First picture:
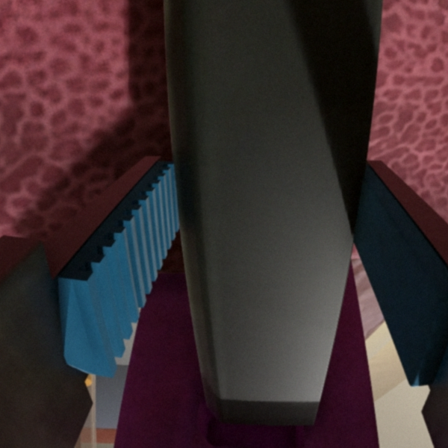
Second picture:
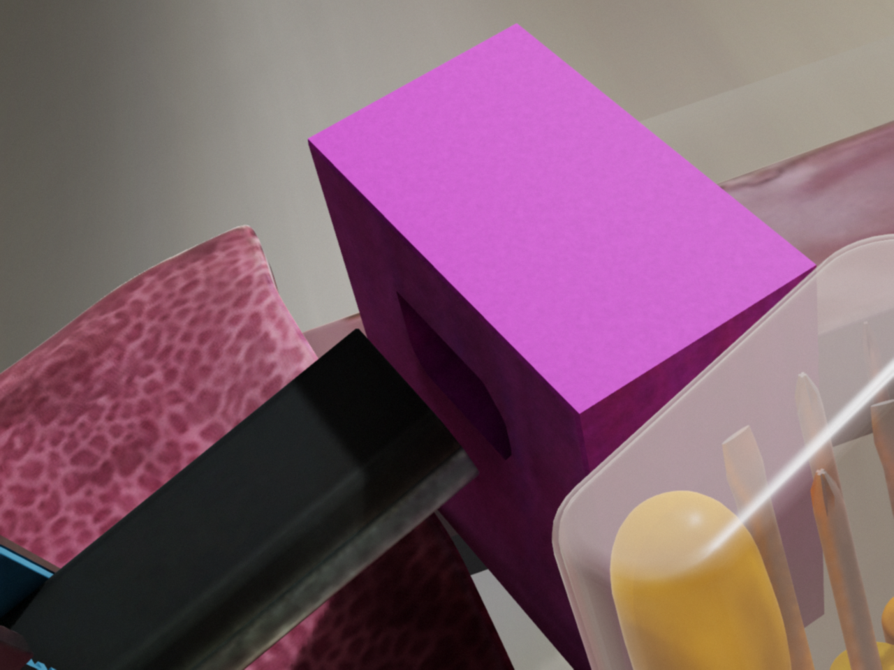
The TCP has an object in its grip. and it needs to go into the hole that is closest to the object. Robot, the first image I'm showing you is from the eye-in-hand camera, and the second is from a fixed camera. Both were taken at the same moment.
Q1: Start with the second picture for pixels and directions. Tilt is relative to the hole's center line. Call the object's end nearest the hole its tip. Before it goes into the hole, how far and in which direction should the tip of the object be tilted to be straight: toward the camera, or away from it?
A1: 10° away from the camera
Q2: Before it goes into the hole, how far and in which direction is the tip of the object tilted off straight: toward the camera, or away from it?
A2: 10° toward the camera
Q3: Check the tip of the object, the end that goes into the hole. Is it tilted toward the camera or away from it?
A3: Toward the camera
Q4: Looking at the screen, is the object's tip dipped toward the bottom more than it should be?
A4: No
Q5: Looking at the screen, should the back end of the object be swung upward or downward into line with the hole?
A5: upward
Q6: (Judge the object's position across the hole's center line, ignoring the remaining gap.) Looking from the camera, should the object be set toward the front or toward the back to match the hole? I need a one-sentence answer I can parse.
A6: It should be set toward the front.
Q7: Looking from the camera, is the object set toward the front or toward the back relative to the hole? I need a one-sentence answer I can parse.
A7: It is set toward the back.
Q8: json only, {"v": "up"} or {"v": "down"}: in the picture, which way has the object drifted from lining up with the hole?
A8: {"v": "down"}
